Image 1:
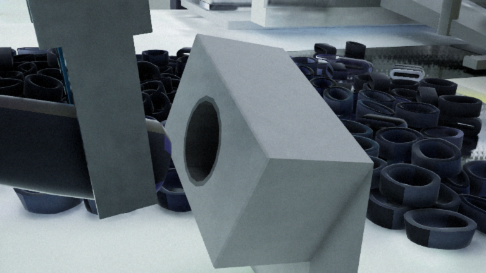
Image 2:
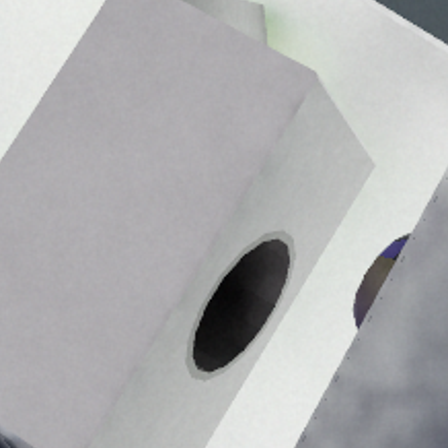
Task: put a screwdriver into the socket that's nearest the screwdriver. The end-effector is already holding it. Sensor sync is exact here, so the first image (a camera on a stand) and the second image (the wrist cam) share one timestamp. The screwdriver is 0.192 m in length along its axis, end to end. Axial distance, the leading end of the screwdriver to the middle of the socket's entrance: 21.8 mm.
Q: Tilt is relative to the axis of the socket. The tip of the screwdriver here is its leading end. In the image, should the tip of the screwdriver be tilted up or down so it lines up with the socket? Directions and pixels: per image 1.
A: up

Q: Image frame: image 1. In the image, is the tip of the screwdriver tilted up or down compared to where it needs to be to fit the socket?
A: down

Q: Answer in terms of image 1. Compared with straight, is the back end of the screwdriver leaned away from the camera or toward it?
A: Toward the camera

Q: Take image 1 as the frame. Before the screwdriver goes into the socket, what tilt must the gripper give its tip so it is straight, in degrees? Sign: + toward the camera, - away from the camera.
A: +2°

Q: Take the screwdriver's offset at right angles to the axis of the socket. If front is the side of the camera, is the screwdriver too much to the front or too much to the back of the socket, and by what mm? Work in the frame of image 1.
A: Too much to the front, 15.6 mm.

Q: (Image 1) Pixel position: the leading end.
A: (158, 163)

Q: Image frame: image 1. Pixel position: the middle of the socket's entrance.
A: (201, 141)

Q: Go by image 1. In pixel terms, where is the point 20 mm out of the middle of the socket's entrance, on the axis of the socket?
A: (149, 138)

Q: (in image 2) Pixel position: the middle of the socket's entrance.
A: (243, 306)

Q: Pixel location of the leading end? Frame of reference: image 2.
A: (386, 279)

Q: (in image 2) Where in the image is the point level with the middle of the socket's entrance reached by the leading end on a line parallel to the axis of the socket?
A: (287, 222)

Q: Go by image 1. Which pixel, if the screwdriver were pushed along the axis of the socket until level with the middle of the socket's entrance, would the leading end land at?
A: (218, 165)
